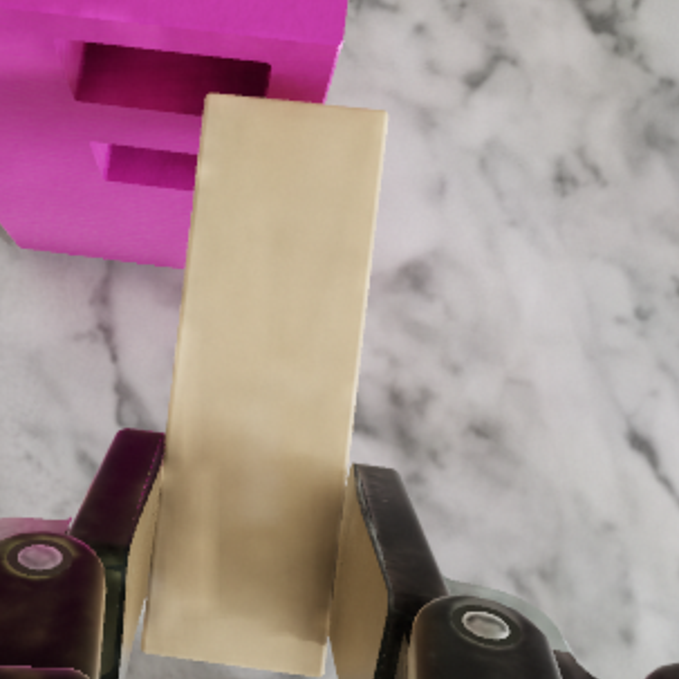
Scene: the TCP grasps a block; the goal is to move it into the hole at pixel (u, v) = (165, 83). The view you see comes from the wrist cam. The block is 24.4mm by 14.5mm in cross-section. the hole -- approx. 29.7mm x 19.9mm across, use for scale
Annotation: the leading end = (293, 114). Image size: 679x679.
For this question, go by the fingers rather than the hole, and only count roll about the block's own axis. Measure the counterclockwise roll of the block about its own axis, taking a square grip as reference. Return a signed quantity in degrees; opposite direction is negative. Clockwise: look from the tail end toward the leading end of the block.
1
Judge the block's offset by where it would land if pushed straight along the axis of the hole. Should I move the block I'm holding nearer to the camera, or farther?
I should move it farther.
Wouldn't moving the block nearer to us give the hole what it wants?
No
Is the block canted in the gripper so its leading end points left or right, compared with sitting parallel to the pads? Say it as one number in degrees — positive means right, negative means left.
-1
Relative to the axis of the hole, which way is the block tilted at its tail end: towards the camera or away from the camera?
Away
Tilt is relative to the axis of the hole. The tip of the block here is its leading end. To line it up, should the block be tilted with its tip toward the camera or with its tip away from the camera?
Tilt it 9° with its tip away from the camera.
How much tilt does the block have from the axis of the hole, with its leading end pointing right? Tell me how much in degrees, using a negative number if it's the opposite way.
-1
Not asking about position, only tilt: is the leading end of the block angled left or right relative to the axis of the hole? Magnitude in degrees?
Left, 1°
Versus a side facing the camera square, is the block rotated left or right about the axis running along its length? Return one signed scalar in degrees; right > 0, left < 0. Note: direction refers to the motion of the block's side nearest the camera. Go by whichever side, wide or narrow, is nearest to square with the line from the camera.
2
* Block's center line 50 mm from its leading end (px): (252, 469)
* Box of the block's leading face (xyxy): [205, 90, 390, 136]
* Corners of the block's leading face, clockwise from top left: (205, 90), (390, 109), (373, 136), (208, 119)
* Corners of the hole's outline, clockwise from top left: (52, 37), (272, 63), (263, 123), (74, 101)
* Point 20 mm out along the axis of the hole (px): (145, 215)
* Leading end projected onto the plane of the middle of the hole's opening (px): (296, 91)
